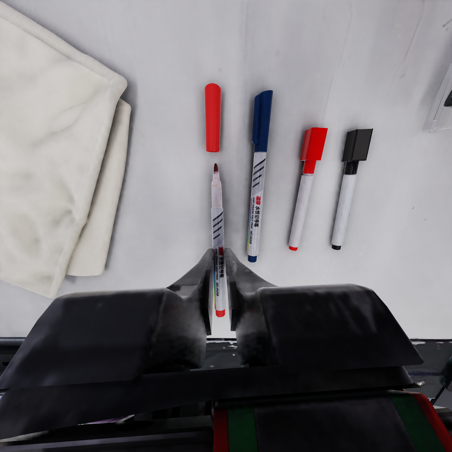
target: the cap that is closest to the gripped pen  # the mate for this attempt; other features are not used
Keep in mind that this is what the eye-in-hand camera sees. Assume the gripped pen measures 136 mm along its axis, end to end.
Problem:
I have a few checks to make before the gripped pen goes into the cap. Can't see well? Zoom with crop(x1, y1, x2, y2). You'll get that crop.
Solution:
crop(170, 130, 270, 230)
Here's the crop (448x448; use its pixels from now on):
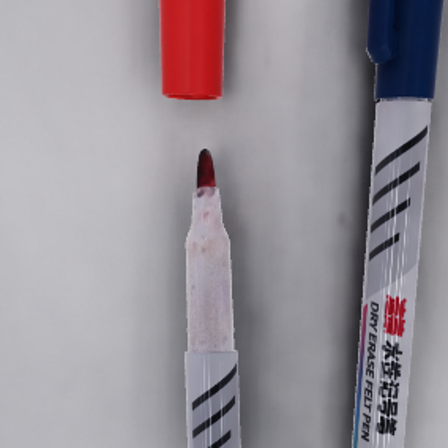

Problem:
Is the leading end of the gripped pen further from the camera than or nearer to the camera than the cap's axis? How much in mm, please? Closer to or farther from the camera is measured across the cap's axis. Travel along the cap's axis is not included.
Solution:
Can't tell exactly from this view: somewhere between 9.0 mm nearer and 3.0 mm further. A closer look or another angle would help.

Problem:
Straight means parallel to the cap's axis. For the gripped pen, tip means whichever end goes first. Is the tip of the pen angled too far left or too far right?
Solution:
Too far left

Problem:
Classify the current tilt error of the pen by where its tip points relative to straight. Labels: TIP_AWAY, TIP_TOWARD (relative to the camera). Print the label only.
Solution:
TIP_AWAY

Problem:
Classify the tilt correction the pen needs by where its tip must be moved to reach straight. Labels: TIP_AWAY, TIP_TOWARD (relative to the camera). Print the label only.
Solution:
TIP_TOWARD
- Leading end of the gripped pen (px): (204, 149)
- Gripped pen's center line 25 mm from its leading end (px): (209, 290)
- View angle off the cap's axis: 85°
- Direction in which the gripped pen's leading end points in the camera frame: [-0.02, -0.99, -0.17]
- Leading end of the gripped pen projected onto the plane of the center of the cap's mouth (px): (205, 96)
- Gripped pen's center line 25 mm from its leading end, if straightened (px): (203, 288)
